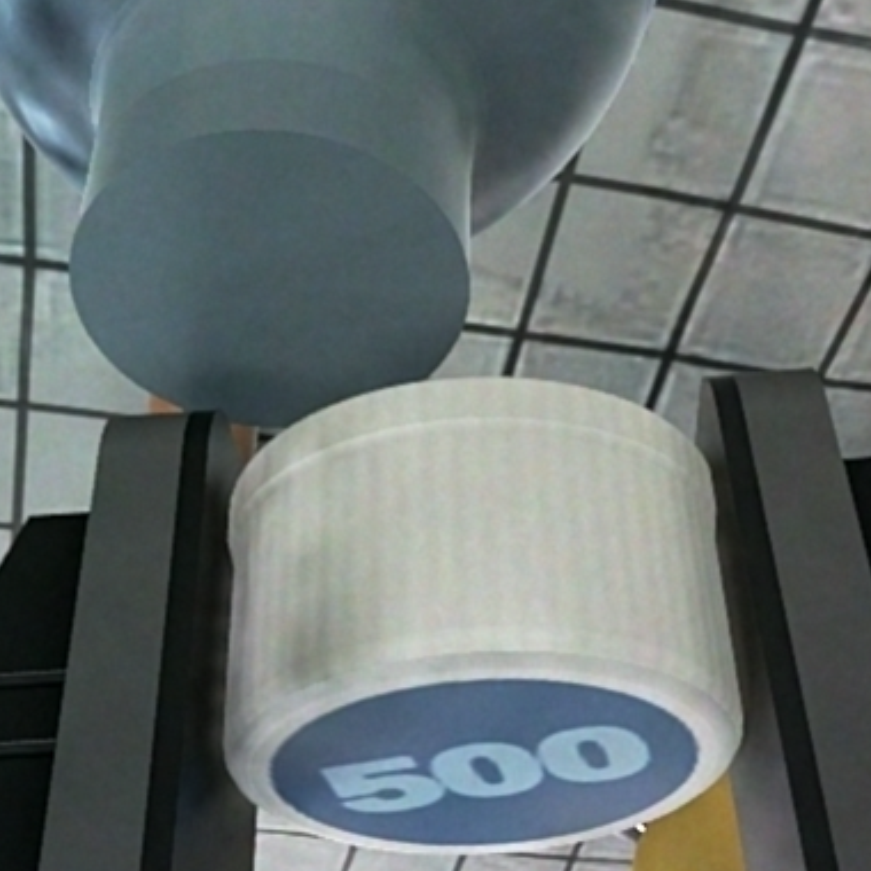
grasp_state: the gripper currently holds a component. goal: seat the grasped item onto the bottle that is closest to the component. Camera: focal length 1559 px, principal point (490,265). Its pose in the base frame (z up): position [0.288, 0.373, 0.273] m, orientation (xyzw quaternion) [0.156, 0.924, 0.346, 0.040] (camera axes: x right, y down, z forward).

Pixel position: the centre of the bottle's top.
(271,291)
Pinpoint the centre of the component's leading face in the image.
(473,514)
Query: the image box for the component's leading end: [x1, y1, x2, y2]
[230, 373, 713, 624]
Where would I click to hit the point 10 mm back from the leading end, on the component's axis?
(480,657)
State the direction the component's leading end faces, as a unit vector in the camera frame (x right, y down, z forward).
[-0.05, -0.77, 0.64]
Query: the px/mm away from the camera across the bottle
11.9
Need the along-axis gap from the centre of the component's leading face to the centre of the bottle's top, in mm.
7.5
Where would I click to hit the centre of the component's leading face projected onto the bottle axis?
(262,375)
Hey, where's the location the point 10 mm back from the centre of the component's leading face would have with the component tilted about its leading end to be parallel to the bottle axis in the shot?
(477,642)
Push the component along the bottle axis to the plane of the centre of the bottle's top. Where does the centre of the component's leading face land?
(470,429)
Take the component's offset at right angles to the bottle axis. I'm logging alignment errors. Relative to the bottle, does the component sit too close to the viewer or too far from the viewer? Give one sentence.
It sits too far from the viewer.
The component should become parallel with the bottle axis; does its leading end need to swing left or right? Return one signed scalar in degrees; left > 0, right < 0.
-1
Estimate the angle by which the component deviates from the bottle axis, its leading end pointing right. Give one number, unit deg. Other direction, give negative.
-1
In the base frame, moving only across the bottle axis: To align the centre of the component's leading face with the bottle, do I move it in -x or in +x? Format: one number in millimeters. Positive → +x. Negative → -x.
7.7
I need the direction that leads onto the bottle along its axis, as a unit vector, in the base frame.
[0.00, 0.00, -1.00]
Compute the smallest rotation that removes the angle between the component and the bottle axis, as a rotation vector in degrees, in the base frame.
[9, -2, 0]
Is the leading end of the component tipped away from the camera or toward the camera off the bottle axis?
toward
